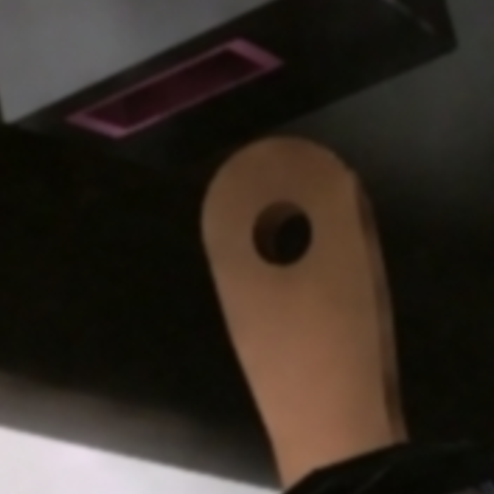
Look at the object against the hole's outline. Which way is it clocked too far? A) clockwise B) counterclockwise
A
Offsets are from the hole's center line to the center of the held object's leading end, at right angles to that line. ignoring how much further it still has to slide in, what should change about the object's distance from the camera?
make it closer
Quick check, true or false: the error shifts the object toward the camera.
False
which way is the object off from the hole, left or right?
right
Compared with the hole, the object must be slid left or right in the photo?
Left
